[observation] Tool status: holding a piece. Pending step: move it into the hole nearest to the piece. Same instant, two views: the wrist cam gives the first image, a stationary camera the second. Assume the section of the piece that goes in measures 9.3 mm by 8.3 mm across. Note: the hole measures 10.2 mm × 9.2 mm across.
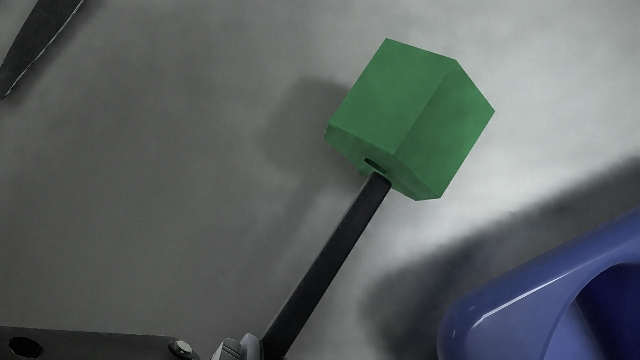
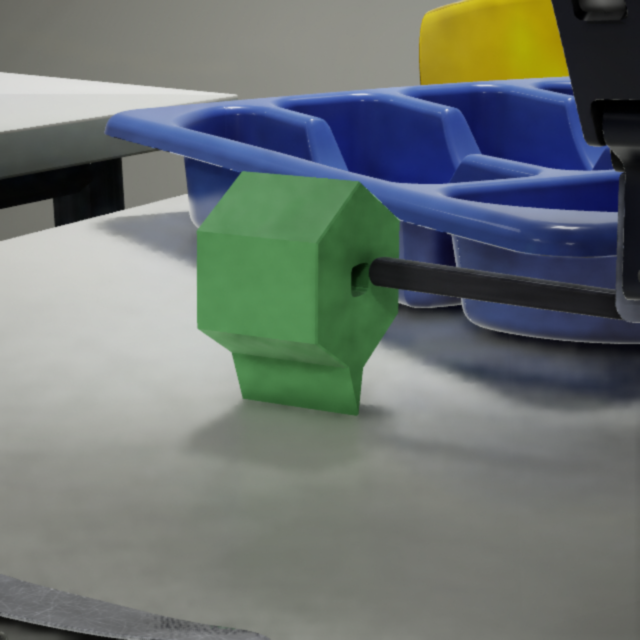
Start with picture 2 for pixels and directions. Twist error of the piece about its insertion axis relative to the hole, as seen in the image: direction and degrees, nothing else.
clockwise 6°
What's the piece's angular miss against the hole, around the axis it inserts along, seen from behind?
6 degrees clockwise
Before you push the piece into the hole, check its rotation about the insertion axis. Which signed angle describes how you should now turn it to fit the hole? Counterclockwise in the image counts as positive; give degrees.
+6°
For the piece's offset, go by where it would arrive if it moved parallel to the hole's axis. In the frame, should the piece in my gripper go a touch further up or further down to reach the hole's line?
down
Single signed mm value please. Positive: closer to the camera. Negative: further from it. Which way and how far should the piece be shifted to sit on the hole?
3.8
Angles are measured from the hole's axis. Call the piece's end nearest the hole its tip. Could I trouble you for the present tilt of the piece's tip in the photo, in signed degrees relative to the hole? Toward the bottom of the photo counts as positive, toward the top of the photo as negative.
-2°
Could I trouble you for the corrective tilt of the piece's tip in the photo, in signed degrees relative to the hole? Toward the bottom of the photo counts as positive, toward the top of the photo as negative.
+2°
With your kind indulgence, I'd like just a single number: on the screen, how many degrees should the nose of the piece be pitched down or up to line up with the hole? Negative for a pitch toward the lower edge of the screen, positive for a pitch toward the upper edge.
-2°
